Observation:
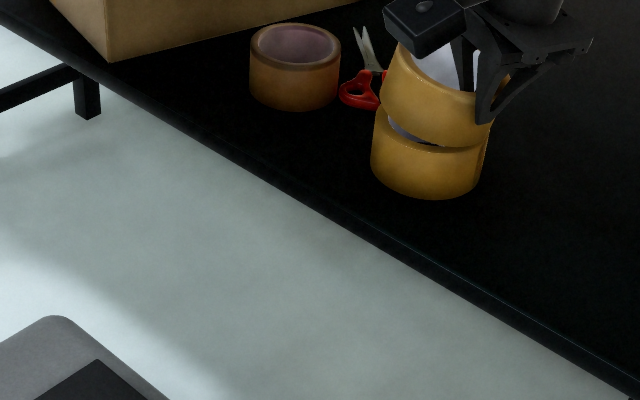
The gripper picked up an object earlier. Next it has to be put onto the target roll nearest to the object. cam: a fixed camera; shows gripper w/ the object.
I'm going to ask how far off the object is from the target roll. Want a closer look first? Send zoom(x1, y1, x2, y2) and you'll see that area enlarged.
zoom(340, 0, 570, 230)
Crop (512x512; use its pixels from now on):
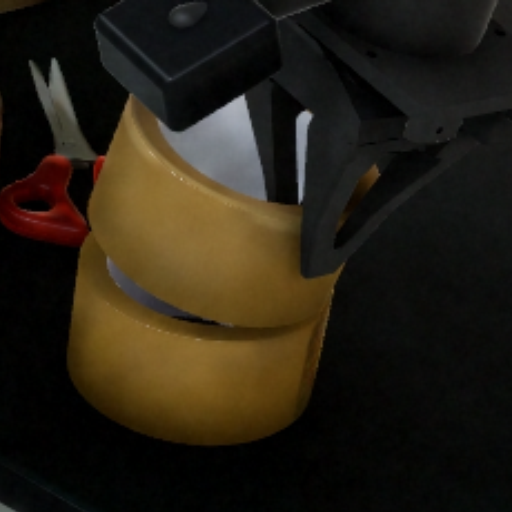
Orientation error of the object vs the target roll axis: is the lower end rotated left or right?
left
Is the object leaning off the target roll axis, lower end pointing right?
no
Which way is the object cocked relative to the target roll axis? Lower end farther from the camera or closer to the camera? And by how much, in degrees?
farther, 1°
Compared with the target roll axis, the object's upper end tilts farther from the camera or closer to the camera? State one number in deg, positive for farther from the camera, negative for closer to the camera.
-1
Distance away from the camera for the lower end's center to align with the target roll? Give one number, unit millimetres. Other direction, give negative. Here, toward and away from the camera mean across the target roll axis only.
0.5
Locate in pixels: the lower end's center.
(209, 244)
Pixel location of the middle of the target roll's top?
(206, 268)
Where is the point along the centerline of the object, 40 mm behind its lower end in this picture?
(248, 157)
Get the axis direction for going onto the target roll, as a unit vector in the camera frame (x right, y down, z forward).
[-0.07, 0.79, 0.61]
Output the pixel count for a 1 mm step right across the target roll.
2.7
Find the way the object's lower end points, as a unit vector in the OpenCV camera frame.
[-0.27, 0.72, 0.64]
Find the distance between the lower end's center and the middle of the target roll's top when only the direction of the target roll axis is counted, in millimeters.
10.9 mm
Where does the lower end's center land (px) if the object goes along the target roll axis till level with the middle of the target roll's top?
(205, 269)
